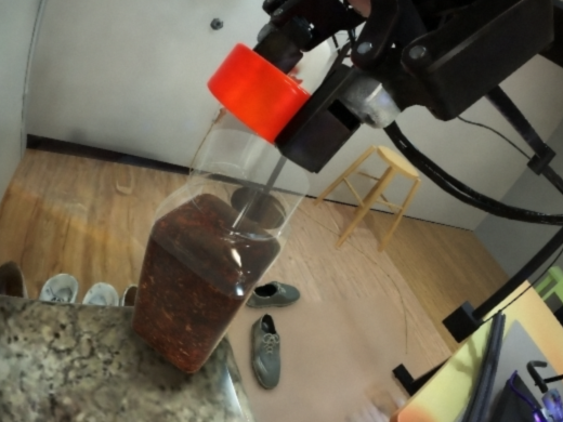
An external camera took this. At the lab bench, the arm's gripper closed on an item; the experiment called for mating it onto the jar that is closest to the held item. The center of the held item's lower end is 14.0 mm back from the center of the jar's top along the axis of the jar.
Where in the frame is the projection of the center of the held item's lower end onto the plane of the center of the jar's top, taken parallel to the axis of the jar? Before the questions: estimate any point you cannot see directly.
(246, 147)
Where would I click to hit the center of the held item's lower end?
(259, 120)
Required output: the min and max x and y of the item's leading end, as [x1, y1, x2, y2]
[205, 83, 310, 162]
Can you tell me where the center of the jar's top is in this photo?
(259, 159)
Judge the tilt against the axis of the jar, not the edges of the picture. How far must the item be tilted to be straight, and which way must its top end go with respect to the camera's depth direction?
9 degrees, top end toward the camera
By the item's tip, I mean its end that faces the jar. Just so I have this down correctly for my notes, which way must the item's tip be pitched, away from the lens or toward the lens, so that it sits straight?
Away
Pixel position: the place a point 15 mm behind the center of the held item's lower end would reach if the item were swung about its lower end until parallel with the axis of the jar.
(275, 90)
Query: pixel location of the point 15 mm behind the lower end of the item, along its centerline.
(281, 93)
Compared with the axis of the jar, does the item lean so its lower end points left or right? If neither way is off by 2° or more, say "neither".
Left
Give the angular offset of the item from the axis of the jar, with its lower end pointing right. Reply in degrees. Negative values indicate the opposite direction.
-10
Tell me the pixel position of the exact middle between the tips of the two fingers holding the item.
(256, 128)
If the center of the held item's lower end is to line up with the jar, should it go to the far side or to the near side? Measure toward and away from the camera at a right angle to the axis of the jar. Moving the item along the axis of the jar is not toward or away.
Near side
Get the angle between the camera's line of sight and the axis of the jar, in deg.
65°
